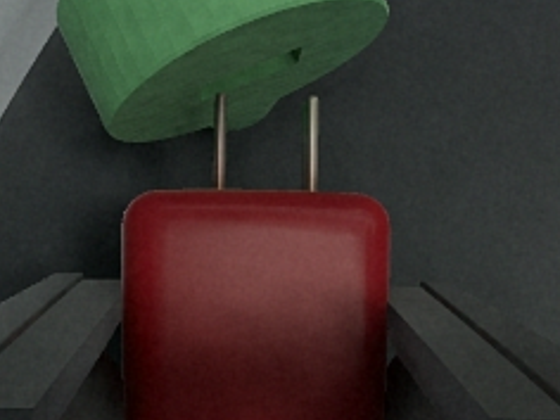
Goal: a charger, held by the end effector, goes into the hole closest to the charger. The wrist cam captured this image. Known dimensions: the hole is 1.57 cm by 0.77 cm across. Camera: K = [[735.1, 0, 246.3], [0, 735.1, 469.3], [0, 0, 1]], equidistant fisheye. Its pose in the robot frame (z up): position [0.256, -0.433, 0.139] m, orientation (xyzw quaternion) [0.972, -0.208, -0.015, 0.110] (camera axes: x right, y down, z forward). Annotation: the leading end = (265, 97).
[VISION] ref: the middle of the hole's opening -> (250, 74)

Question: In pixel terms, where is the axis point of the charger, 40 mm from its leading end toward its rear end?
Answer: (263, 375)
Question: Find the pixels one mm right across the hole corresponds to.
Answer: 6.9
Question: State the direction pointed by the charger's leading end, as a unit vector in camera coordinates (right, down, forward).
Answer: [0.01, -0.97, -0.26]
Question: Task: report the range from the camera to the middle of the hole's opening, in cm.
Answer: 11.1 cm
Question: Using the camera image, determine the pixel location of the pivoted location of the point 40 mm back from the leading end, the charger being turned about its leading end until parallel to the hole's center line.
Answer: (380, 352)
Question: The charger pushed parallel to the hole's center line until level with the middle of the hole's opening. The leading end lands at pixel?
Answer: (251, 69)
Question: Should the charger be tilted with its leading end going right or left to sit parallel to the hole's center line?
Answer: left
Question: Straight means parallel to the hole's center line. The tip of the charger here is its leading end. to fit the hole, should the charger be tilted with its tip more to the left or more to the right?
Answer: left
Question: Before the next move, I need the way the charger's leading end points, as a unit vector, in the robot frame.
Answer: [0.41, 0.91, 0.04]
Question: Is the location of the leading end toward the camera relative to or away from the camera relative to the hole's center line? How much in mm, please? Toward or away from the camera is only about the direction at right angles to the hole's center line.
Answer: toward, 2 mm
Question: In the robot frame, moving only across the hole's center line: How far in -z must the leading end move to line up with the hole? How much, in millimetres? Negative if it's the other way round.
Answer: 2
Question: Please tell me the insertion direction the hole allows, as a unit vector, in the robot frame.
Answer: [0.00, 1.00, 0.00]
